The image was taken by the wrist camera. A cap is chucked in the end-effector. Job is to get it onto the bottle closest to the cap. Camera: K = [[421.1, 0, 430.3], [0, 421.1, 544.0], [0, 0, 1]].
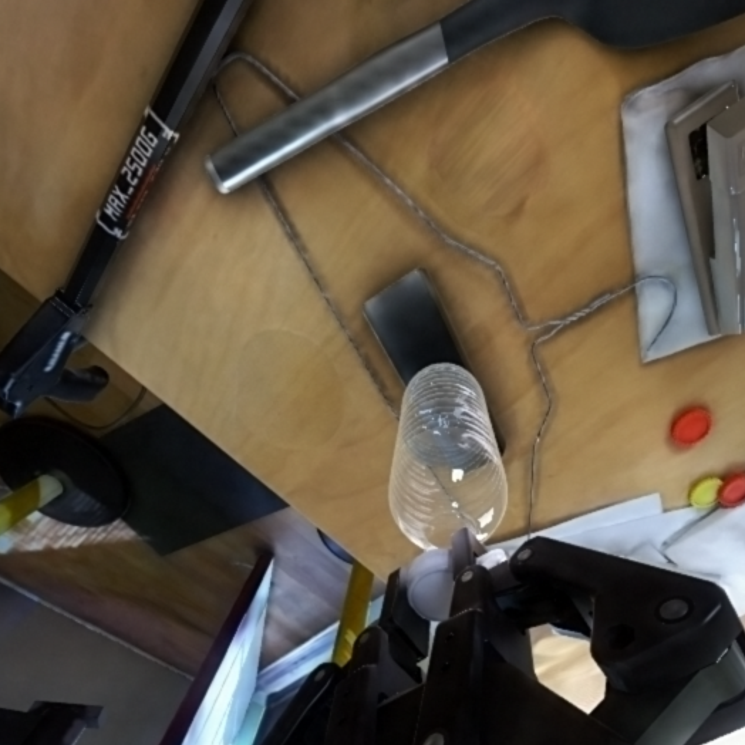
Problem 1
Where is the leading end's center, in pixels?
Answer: (441, 578)
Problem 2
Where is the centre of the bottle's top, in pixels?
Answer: (450, 537)
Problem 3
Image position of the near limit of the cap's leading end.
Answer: (440, 548)
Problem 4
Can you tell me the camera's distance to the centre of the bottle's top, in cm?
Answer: 19.2 cm
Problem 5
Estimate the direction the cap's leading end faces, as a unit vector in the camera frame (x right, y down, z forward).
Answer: [-0.01, -0.50, 0.86]
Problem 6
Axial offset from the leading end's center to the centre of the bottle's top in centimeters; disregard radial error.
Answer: 2.83 cm
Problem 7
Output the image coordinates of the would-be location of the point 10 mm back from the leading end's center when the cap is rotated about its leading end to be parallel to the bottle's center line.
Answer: (441, 595)
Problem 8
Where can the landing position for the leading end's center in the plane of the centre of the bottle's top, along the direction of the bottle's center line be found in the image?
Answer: (440, 536)
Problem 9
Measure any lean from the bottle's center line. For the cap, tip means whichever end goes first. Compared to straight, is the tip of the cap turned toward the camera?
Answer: No
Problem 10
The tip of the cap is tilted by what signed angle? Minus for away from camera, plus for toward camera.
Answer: -7°
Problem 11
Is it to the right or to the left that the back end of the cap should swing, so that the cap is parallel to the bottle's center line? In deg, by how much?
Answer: left, 2 degrees
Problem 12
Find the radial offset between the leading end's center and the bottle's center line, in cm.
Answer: 0.43 cm
